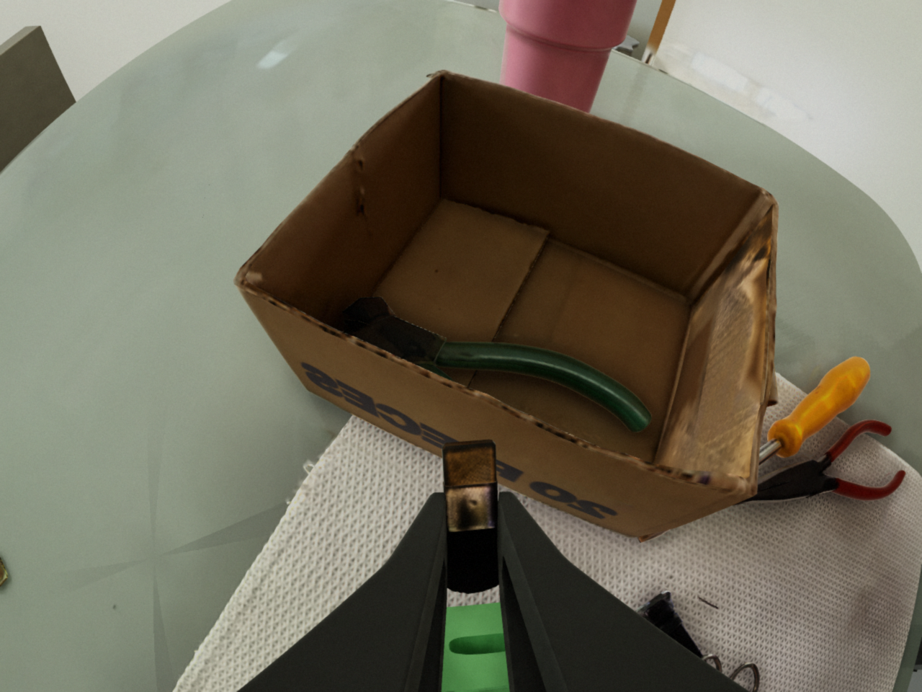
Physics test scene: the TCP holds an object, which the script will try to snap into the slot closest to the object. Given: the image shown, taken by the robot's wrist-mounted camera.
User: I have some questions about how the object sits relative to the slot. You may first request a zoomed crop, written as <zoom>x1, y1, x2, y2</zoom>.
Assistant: <zoom>240, 302, 630, 692</zoom>
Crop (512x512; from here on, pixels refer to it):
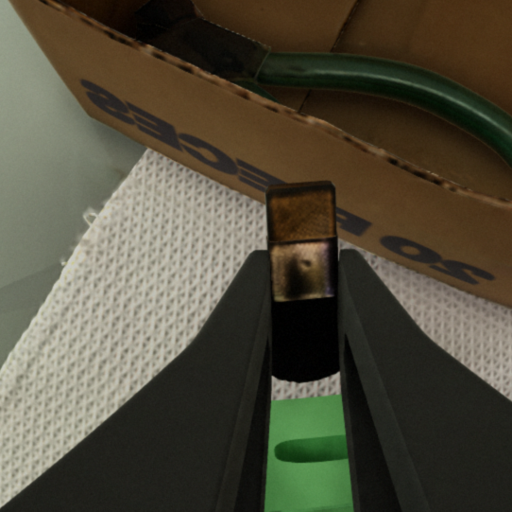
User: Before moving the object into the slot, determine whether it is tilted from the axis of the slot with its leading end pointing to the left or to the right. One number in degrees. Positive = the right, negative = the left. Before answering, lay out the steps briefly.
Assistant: Leading end at [308, 377]
30 mm back along its center line: [302, 242]
If it were straight, that would be at [307, 241]
The difference has a component of 4.3 px to the left
At about 5.73 px/mm, that's 4.3 / 5.73 = 0.8 mm
Its back end leans asin(0.8 / 30) = 2° that way, so its leading end points to the right
=> +2
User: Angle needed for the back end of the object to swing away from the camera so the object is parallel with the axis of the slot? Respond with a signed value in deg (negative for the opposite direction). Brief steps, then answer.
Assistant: Leading end at [308, 377]
30 mm back along its center line: [302, 242]
If it were straight, that would be at [307, 241]
The difference has a component of 0.5 px nearer to the camera
At about 2.39 px/mm, that's 0.5 / 2.39 = 0.2 mm
Its back end leans asin(0.2 / 30) = 0° that way
=> 0
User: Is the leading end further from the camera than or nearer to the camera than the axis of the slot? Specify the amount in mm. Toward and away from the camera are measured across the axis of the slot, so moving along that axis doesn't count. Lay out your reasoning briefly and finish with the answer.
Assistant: Leading end at [308, 377], slot at [325, 448]
Gap along the axis ≈ 25.8 mm
Pushed straight in, it lands at [308, 465]
Its miss has a component of 16.9 px nearer to the camera
Scale that way ≈ 3.03 px/mm
Offset = 16.9 / 3.03 = 5.6 mm
=> nearer, 5.6 mm
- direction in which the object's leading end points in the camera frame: [0.04, 0.99, 0.14]
